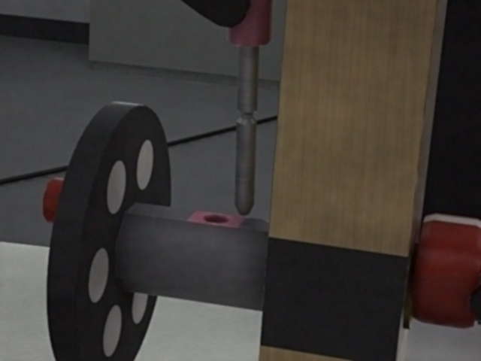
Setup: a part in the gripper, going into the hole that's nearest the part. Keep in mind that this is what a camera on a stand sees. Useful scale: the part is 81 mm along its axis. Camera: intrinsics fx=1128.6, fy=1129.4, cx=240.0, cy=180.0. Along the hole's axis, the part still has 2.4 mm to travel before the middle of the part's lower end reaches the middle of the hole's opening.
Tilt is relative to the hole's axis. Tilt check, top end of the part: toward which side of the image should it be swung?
Right

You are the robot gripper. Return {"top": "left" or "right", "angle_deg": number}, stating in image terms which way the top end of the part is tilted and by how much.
{"top": "left", "angle_deg": 2}

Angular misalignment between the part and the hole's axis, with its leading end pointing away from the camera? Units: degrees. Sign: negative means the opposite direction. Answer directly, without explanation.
+7

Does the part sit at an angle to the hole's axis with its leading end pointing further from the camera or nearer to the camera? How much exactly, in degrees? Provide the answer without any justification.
7° further

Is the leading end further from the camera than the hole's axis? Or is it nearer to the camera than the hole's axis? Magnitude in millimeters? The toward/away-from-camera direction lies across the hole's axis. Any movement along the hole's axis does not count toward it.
0.4 mm nearer
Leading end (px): [244, 213]
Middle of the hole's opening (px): [216, 219]
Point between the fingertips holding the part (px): [256, 15]
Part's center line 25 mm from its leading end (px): [246, 138]
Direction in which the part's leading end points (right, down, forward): [-0.03, 0.91, 0.41]
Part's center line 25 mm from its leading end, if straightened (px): [249, 135]
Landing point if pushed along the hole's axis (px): [243, 221]
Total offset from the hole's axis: 8.4 mm
